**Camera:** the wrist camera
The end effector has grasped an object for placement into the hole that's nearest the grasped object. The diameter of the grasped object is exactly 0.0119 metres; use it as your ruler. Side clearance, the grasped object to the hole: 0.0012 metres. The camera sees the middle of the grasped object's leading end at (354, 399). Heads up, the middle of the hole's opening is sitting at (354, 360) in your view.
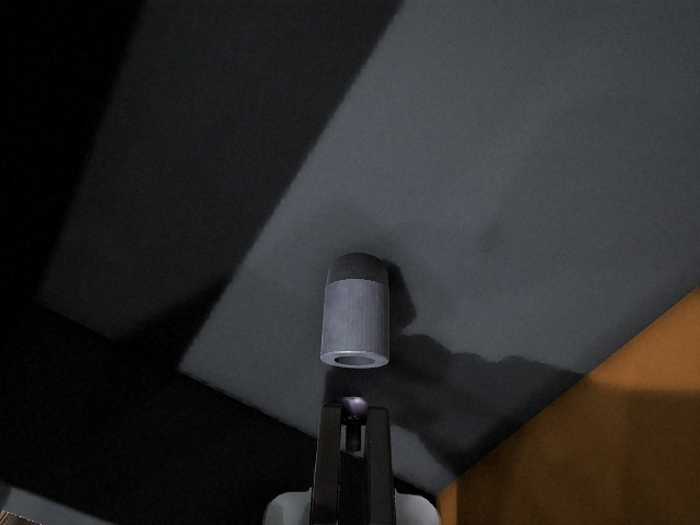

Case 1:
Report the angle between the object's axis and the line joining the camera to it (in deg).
79°
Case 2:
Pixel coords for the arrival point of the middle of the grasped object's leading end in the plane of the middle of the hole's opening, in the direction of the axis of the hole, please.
(355, 362)
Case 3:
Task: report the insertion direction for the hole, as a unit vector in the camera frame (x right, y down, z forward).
[0.04, -0.90, 0.43]
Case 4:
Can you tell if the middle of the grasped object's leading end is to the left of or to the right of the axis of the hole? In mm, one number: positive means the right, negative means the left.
0.2
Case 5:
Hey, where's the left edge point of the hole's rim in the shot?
(334, 360)
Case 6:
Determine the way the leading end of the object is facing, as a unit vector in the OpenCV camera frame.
[0.02, -0.88, 0.48]
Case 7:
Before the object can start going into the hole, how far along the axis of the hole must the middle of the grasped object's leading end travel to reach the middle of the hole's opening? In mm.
12.4 mm
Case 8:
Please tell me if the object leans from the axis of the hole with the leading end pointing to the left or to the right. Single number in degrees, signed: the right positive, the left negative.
-1
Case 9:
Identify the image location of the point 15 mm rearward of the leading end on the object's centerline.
(353, 447)
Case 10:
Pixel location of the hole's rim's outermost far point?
(354, 365)
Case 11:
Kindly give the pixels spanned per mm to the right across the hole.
2.9
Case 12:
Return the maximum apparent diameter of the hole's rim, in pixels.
41 px
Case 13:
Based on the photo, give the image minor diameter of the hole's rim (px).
9 px
